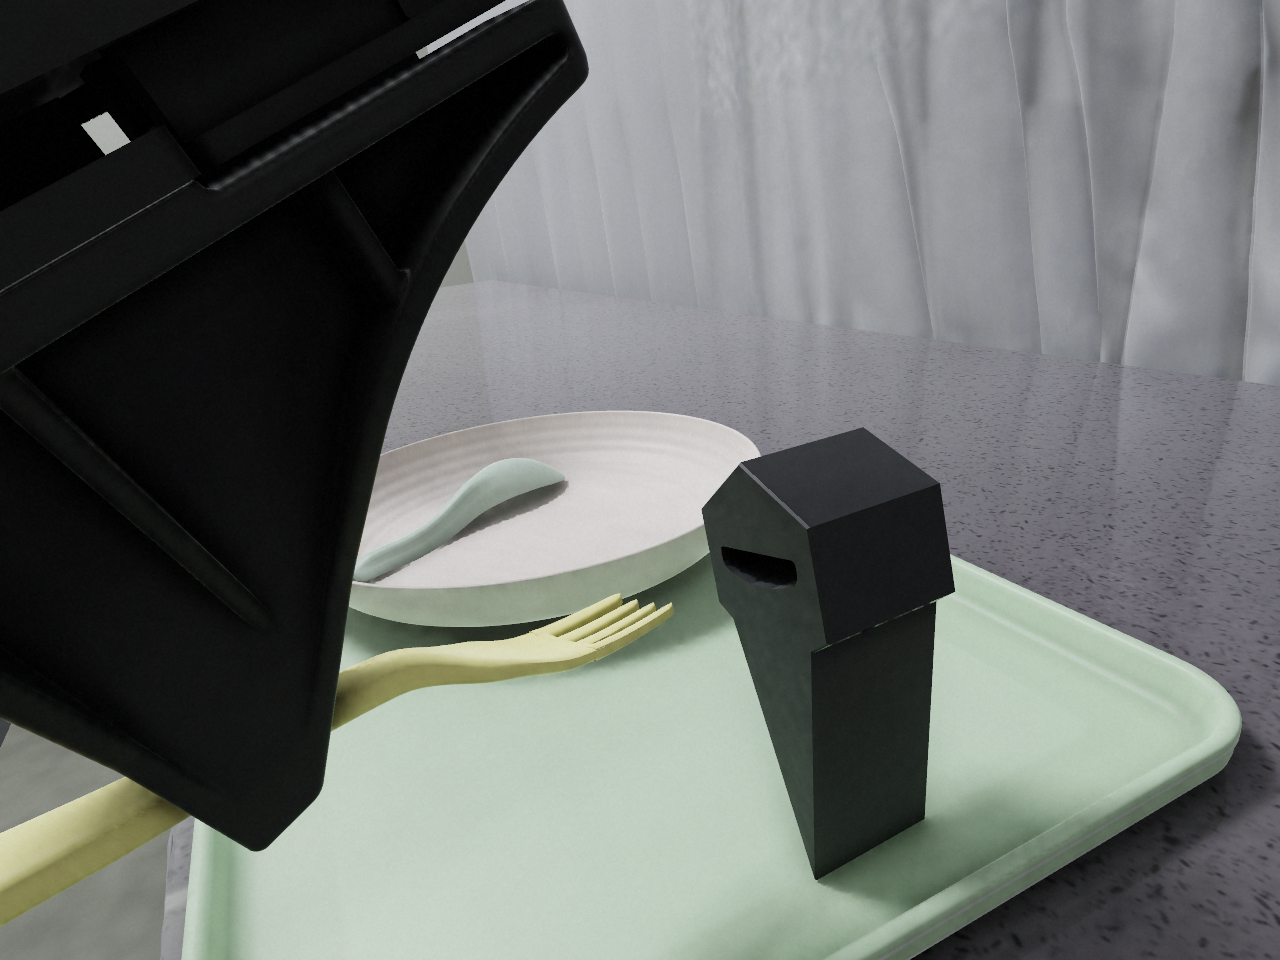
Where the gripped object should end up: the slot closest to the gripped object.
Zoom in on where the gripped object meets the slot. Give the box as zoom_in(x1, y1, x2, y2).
zoom_in(230, 280, 890, 940)
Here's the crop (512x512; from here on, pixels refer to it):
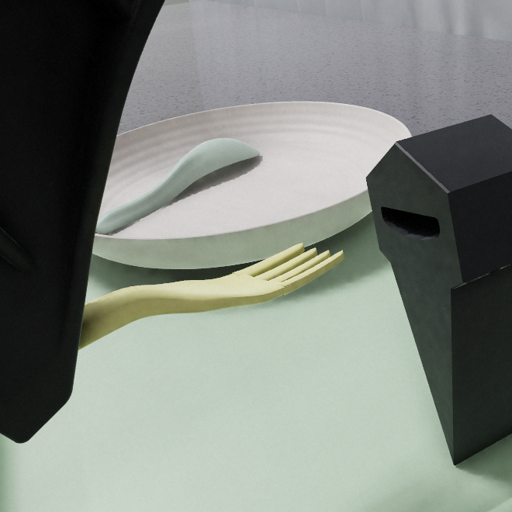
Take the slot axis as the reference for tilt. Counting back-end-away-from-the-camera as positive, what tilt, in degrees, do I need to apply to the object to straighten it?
12 degrees
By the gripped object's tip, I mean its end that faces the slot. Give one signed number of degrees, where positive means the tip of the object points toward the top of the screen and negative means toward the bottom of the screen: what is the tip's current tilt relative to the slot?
8
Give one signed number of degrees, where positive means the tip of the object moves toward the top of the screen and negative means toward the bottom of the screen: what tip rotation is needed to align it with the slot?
-8
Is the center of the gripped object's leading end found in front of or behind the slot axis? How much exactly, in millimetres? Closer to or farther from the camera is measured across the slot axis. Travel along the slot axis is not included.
behind, 14.0 mm
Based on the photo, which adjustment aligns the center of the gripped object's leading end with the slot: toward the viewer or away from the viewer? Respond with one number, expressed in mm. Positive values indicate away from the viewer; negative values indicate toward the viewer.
-14.0
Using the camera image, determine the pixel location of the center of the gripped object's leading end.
(323, 251)
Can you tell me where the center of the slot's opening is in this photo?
(409, 224)
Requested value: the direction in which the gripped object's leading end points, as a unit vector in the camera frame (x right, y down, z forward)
[0.75, -0.31, 0.59]
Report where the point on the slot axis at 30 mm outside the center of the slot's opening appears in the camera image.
(313, 259)
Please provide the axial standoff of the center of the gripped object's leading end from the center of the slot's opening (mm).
21.5 mm
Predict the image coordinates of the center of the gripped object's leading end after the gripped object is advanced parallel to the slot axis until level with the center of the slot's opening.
(386, 229)
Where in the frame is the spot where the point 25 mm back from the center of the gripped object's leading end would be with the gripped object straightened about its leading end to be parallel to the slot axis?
(240, 280)
